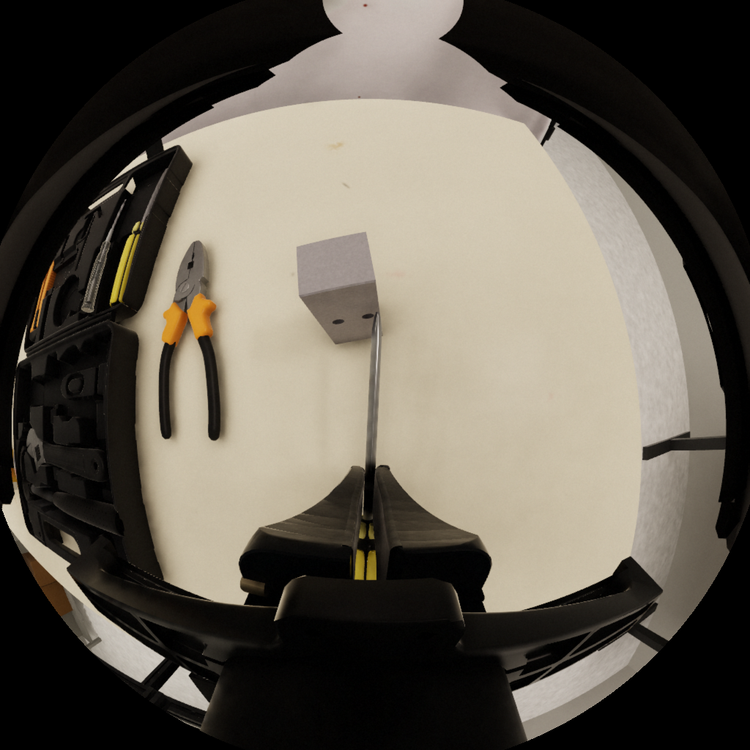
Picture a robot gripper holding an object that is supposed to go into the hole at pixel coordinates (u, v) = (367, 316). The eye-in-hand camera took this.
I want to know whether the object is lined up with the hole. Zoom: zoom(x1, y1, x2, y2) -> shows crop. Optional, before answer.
zoom(330, 260, 450, 380)
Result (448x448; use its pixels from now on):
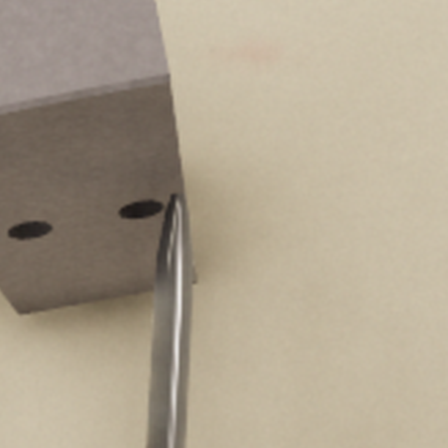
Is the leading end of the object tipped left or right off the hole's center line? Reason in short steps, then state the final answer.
Leading end at [178, 195]
20 mm back along its center line: [170, 360]
If it were straight, that would be at [207, 354]
The difference has a component of 37.3 px left
At about 8.74 px/mm, that's 37.3 / 8.74 = 4.3 mm
Its tail end leans asin(4.3 / 20) = 12° that way, so its leading end points right
=> right
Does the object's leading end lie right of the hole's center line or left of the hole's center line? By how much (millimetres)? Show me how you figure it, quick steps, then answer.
Leading end at [178, 195], hole at [141, 209]
Gap along the axis ≈ 2.5 mm
Pushed straight in, it lands at [174, 176]
Its miss has a component of 38.7 px right
Scale that way ≈ 8.1 px/mm
Offset = 38.7 / 8.1 = 4.8 mm
=> 4.8 mm right
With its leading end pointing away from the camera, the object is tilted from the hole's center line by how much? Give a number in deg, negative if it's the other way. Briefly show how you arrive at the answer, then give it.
If it were straight, the object would be seen about 67° from end-on
It's seen about 73° from end-on
Its tail end leans 73 - 67 = 6° away from the camera, so its leading end points towards the camera
=> -6
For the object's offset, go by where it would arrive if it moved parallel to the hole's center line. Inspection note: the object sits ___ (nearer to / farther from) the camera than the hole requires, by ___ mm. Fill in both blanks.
Nearer to, 8.8 mm
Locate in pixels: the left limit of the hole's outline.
[118, 213]
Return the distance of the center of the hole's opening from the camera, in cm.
13.2 cm
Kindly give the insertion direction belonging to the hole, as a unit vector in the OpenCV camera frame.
[-0.16, -0.97, 0.17]
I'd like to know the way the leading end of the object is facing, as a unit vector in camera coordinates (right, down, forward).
[0.05, -1.00, 0.07]
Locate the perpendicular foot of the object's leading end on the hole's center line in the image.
[144, 227]
